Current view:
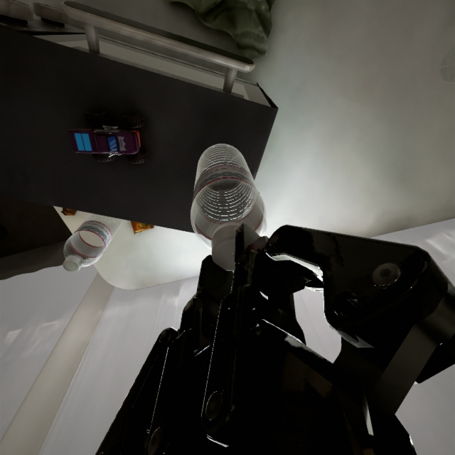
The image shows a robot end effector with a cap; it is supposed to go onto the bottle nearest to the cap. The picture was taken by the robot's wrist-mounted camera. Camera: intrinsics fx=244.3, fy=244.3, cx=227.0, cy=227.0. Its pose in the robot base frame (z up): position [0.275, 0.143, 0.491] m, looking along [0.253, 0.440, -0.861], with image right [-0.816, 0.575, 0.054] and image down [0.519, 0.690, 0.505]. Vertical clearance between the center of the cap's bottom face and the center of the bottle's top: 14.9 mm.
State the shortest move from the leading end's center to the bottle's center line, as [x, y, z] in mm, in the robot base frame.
[3.4, 6.3, 0.0]
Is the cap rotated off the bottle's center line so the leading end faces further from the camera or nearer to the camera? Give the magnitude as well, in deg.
further, 1 degree
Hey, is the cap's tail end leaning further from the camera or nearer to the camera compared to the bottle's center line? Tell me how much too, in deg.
nearer, 1 degree
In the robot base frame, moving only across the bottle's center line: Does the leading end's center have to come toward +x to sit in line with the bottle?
yes
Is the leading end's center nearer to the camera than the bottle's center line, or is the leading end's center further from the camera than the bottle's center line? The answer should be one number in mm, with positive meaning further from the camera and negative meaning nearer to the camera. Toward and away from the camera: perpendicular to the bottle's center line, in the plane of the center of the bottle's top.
-7.1
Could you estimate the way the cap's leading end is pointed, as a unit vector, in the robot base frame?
[0.00, 0.01, -1.00]
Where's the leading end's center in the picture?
(232, 243)
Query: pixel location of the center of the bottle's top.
(231, 239)
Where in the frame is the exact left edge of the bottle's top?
(212, 242)
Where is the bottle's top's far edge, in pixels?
(233, 255)
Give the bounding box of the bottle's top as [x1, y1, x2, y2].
[211, 222, 251, 255]
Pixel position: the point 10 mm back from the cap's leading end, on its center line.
(233, 252)
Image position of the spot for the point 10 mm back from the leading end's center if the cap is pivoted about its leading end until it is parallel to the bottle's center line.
(233, 252)
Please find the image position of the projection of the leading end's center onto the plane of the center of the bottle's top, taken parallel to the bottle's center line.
(230, 231)
